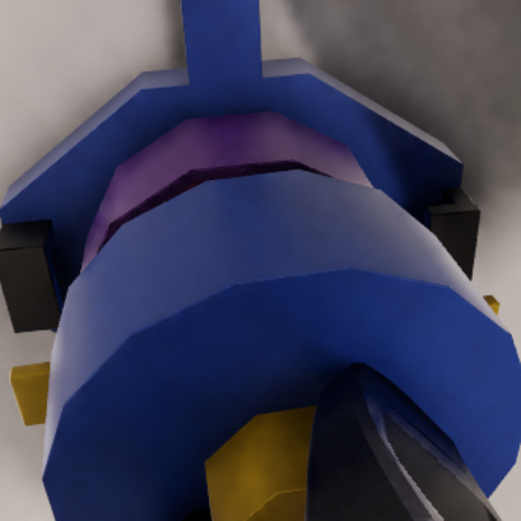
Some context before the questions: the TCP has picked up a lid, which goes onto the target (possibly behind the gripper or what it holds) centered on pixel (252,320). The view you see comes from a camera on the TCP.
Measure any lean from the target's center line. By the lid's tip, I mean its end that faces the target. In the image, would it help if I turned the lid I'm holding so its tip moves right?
Yes
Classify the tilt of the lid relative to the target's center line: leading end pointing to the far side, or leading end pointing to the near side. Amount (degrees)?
3° to the near side
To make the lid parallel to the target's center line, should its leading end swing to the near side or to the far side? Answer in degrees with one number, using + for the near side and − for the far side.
-3
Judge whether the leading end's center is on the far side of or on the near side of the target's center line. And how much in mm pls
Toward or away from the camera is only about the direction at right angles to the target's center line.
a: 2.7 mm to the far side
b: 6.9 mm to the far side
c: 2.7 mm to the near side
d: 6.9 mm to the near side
a
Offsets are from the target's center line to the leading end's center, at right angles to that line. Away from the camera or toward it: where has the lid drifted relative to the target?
Away from it
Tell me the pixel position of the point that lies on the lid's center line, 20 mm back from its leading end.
[285, 438]
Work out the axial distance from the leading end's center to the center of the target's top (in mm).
6.4
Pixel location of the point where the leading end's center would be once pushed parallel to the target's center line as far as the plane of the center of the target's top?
[256, 331]
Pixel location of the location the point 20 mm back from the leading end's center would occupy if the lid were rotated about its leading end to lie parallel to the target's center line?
[276, 435]
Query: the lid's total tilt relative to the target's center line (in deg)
5
